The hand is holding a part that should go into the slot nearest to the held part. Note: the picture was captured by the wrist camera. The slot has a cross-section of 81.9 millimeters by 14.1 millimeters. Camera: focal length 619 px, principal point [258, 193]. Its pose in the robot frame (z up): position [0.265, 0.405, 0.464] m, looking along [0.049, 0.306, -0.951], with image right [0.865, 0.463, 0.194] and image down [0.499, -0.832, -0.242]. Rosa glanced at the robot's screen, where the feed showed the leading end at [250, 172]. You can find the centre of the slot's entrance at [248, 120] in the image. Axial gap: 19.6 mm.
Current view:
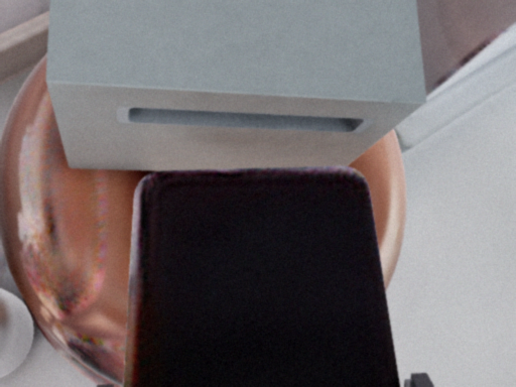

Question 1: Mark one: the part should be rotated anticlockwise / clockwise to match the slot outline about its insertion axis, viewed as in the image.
clockwise

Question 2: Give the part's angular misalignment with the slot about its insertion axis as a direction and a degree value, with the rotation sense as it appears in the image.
anticlockwise 11 deg

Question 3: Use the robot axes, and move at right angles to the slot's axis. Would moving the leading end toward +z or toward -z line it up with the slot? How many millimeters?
-z, 3 mm

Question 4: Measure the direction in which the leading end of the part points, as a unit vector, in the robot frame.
[-0.45, 0.85, -0.26]

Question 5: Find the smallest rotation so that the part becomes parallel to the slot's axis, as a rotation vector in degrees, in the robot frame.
[13, 8, 2]

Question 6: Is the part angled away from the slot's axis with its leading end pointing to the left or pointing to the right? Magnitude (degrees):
Left, 1°

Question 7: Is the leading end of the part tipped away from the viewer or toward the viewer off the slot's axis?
Away

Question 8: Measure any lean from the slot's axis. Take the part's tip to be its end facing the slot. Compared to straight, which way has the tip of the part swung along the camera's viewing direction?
Away from the camera

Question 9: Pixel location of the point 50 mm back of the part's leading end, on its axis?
[257, 316]

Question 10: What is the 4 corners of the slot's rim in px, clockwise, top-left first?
[128, 107], [366, 119], [351, 132], [127, 122]

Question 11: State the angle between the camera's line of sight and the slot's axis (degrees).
69°

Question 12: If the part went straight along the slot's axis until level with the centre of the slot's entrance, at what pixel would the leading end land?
[248, 118]

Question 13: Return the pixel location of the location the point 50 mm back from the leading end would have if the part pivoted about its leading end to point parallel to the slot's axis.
[255, 324]

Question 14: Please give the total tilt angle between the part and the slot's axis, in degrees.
15°
